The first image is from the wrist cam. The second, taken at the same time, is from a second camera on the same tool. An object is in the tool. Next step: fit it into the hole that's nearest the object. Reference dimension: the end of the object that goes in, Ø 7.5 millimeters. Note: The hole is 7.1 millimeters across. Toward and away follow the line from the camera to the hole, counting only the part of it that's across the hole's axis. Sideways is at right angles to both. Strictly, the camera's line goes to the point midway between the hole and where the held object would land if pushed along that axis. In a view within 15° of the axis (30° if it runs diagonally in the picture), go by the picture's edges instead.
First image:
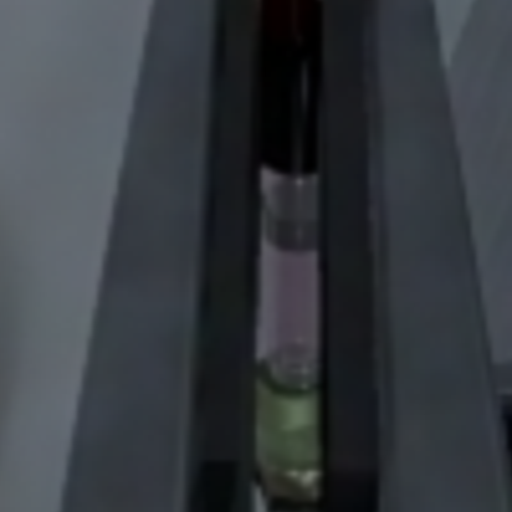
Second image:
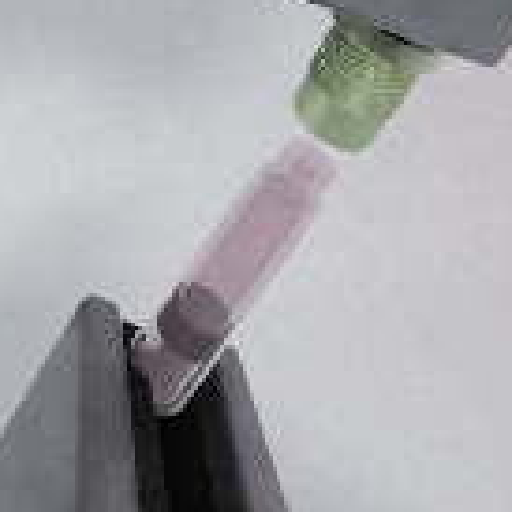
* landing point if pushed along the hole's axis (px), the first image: [300, 385]
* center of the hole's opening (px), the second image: [330, 123]
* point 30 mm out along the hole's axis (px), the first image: [261, 148]
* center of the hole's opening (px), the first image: [292, 370]
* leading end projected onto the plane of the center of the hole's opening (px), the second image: [326, 135]

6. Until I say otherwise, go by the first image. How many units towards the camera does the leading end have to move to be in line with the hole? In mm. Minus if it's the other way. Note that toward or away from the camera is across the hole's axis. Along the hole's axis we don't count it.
-2.3

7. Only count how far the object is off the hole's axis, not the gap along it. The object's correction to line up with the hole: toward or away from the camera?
Away

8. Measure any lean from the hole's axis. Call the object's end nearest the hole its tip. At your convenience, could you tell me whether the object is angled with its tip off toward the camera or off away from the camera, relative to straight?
Away
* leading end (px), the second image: [312, 158]
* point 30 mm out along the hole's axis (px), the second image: [192, 349]
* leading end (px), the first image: [298, 367]

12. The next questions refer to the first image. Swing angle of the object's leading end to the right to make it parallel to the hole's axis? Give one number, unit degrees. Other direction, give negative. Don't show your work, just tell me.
5
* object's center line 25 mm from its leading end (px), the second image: [175, 347]
